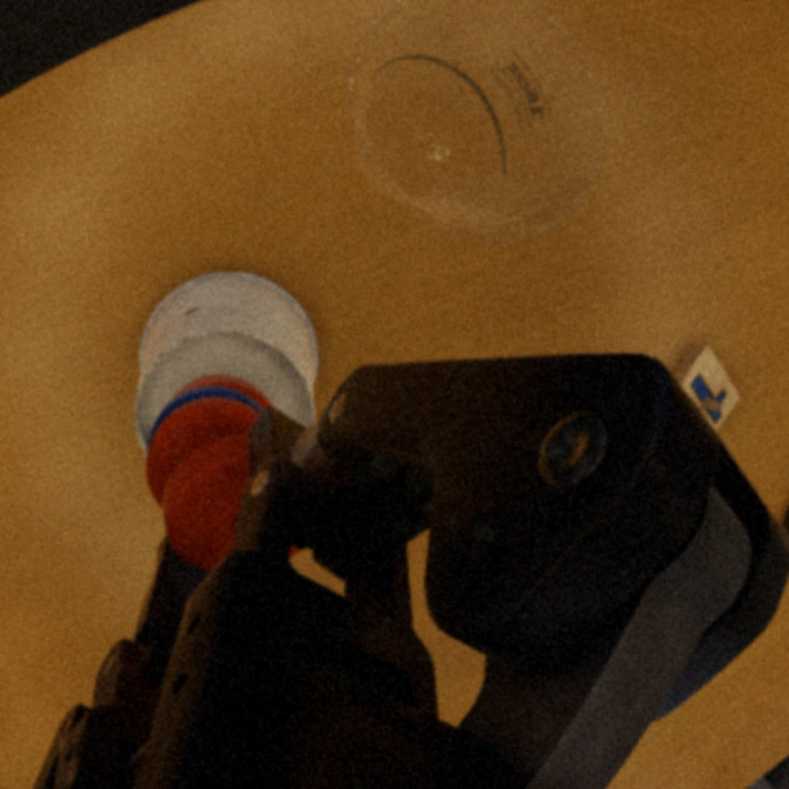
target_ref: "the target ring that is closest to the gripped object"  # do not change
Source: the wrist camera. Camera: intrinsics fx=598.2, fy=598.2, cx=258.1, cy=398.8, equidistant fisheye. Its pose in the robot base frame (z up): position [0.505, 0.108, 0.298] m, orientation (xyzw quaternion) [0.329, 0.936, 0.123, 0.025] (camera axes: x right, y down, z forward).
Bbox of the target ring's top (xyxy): [146, 406, 284, 534]

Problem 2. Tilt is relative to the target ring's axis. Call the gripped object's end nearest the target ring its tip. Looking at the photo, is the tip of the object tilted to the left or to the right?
To the left.

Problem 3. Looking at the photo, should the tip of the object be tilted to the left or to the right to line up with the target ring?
To the right.
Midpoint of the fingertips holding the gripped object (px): (243, 497)

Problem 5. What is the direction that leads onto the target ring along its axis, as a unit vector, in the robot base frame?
[0.00, 0.00, -1.00]
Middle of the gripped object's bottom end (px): (239, 496)
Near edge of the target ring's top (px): (217, 405)

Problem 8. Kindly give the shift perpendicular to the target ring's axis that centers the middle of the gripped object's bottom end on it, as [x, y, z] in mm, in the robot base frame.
[4.9, -4.1, 0.0]
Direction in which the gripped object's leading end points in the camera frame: [-0.23, -0.48, 0.85]

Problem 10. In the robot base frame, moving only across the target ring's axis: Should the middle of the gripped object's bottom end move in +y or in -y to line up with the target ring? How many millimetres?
4 mm -y

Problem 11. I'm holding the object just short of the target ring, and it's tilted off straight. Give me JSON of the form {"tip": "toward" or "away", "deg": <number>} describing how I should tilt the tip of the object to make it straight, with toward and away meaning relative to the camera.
{"tip": "away", "deg": 14}

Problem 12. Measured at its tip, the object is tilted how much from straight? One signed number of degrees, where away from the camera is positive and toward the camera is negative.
-14°

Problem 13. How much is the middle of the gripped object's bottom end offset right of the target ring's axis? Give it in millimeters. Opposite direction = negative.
6

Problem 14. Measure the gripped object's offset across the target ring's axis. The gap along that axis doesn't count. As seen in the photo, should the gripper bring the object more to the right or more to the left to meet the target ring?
It should bring it more to the left.
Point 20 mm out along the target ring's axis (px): (211, 503)
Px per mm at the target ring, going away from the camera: 3.5

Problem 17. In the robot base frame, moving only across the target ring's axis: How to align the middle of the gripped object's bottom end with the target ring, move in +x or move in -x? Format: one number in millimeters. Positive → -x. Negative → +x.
-5
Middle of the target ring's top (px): (214, 473)
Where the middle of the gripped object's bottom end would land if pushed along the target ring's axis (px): (238, 473)
